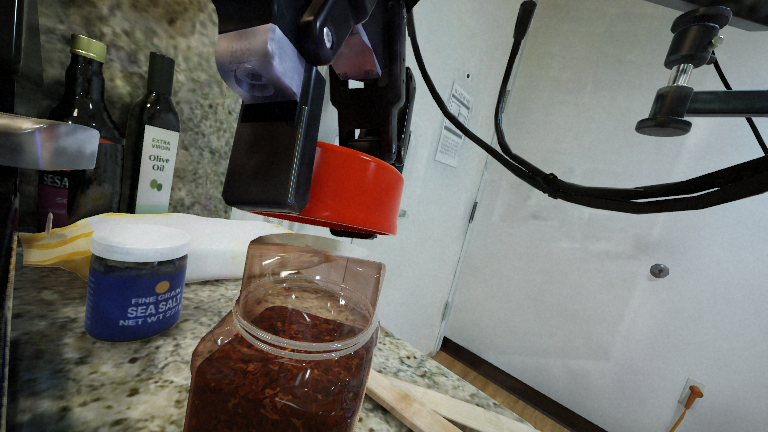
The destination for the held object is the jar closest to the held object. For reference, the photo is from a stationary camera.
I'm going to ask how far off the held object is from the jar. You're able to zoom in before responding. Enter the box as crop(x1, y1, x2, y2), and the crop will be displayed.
crop(180, 100, 460, 380)
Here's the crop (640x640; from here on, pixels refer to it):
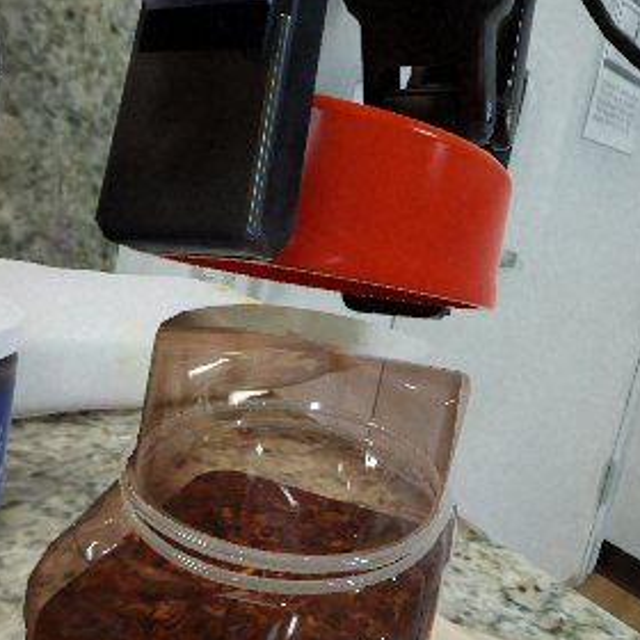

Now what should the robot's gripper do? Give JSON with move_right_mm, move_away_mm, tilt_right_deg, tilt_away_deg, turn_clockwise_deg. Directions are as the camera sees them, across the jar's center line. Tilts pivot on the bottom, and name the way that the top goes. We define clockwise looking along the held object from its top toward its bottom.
{"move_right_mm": 2.4, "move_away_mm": 2.2, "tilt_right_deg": 1, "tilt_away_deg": -15, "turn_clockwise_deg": 0}
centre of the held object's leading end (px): (319, 285)
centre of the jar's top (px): (322, 349)
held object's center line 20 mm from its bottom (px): (343, 163)
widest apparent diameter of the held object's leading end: 373 px
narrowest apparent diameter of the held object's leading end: 20 px
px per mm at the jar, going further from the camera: 1.9
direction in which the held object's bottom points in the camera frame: [-0.16, 0.98, -0.12]
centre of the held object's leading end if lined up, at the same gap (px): (335, 285)
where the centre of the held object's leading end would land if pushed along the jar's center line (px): (306, 350)
